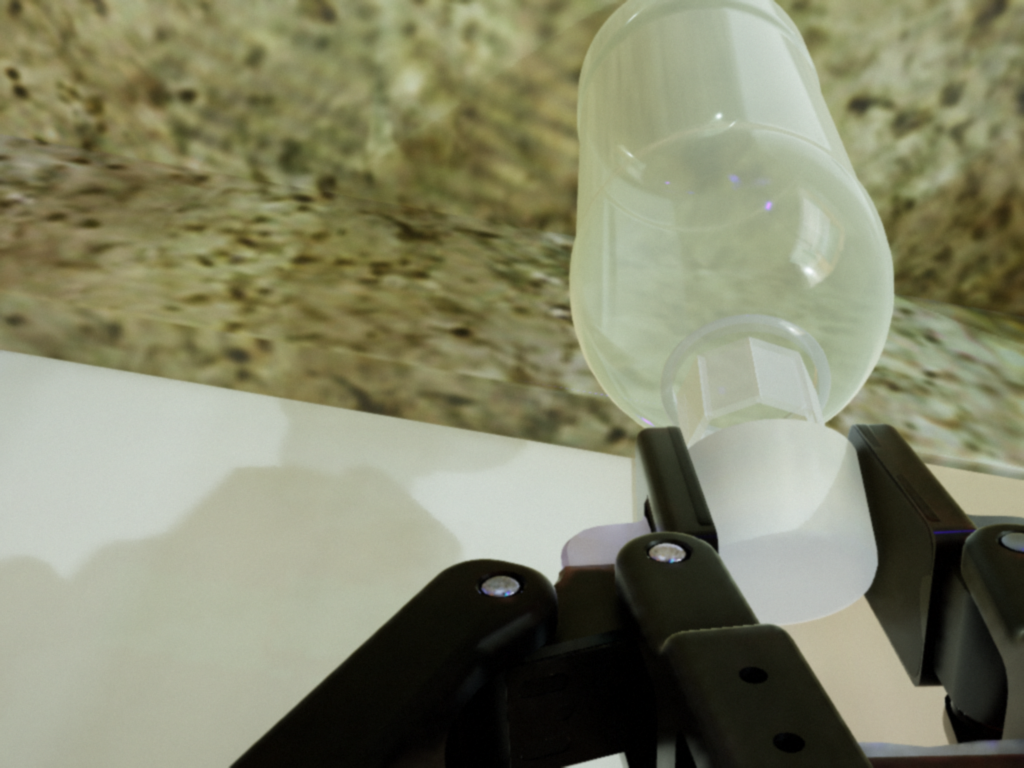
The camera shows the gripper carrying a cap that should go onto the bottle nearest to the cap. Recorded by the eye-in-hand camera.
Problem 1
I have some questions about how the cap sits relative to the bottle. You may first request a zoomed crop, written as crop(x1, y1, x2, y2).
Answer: crop(630, 360, 910, 640)
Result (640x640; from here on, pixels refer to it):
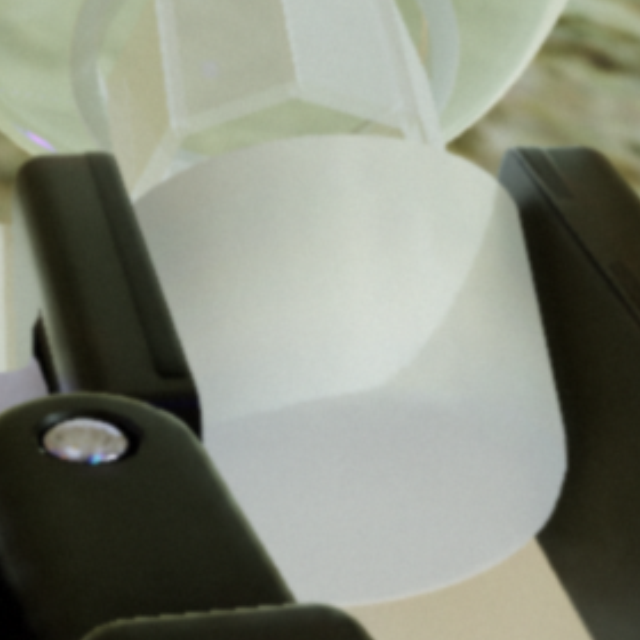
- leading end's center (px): (305, 259)
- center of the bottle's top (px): (288, 215)
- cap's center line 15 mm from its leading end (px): (338, 458)
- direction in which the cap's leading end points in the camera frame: [0.01, -0.78, 0.63]
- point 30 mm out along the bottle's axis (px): (346, 543)
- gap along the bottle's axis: 5 mm
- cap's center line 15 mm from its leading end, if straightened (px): (334, 418)
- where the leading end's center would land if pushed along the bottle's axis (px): (297, 214)

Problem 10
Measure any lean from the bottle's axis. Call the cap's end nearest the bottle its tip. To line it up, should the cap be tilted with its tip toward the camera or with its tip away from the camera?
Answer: Tilt it 15.5° with its tip away from the camera.
